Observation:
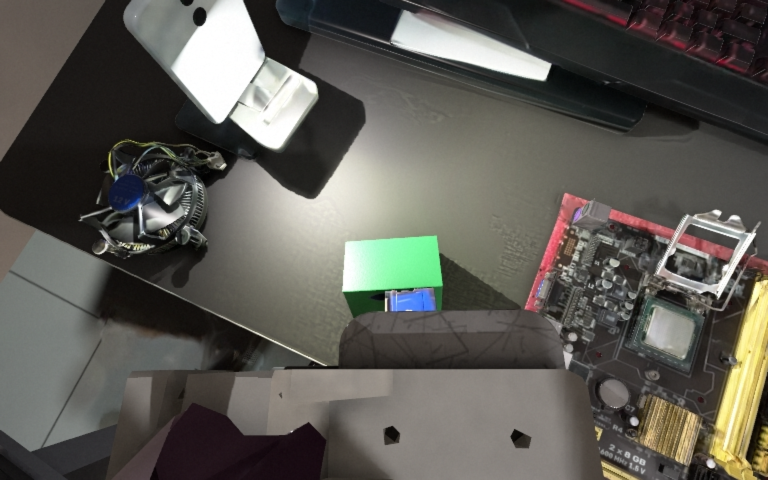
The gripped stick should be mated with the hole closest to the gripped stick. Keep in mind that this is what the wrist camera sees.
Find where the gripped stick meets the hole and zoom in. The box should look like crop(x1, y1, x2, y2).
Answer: crop(360, 220, 520, 380)
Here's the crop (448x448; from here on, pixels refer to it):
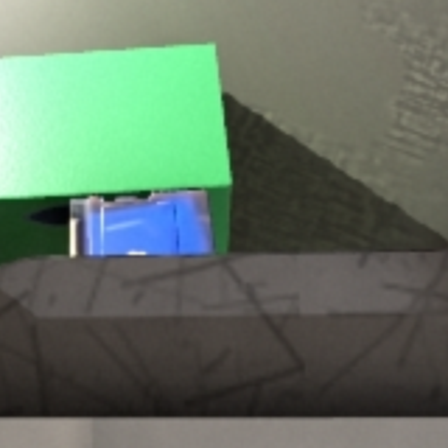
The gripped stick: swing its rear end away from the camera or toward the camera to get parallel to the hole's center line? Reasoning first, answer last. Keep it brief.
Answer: If it were straight, the gripped stick would be seen about 61° from end-on
It's seen about 47° from end-on
Its rear end leans 61 - 47 = 14° toward the camera, so its leading end points away from the camera
Answer: Away
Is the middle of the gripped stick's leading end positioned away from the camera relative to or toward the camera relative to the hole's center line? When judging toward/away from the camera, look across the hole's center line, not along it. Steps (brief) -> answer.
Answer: Leading end at (138, 198), hole at (101, 213)
Gap along the axis ≈ 3.1 mm
Pushed straight in, it lands at (137, 187)
Its miss has a component of 25.2 px toward the camera
Scale that way ≈ 1.93 px/mm
Offset = 25.2 / 1.93 = 13.1 mm
Answer: Toward
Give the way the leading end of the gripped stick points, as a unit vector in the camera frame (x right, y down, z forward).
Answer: [0.01, -0.63, 0.78]
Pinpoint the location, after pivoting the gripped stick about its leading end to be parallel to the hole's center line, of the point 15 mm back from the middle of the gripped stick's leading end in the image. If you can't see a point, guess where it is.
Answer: (141, 255)
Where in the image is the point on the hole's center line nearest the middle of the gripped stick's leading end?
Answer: (101, 224)
